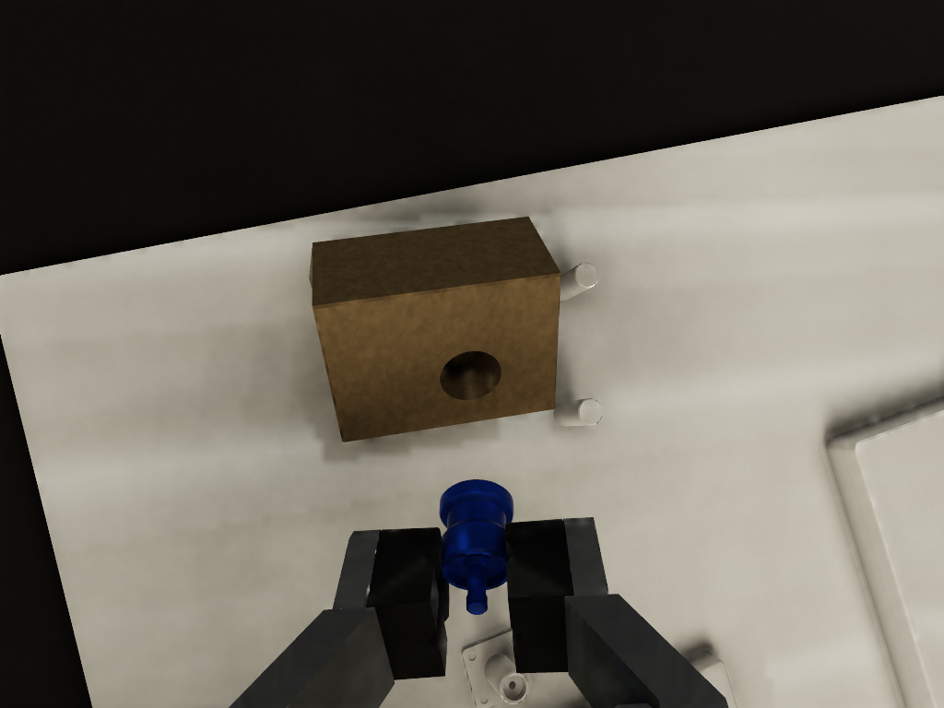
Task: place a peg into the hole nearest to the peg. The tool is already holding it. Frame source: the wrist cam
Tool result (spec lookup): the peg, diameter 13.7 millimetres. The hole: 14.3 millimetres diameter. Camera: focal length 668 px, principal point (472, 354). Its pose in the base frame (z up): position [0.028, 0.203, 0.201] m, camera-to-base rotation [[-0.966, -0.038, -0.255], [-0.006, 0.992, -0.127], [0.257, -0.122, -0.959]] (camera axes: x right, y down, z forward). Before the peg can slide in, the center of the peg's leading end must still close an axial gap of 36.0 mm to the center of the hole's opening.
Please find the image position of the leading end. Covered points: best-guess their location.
(476, 501)
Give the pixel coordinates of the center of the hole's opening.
(470, 376)
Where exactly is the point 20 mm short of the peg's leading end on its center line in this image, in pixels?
(476, 601)
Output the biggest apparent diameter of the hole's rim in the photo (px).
63 px
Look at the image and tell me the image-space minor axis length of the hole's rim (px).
48 px
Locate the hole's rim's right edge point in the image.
(500, 368)
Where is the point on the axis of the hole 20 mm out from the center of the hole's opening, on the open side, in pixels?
(488, 436)
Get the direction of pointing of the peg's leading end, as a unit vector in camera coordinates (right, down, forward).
[0.00, -0.63, 0.77]
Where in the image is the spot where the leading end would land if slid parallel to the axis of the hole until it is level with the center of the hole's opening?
(446, 380)
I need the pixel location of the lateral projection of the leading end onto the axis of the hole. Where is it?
(505, 496)
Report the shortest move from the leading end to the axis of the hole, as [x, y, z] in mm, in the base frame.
[-5.4, -1.1, 1.0]
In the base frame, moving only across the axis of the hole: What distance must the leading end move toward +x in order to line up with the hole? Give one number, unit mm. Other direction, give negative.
-5
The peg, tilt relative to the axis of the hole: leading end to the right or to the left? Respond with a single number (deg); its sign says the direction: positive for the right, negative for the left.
11
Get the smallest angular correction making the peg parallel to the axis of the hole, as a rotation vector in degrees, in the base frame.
[4, -7, 7]
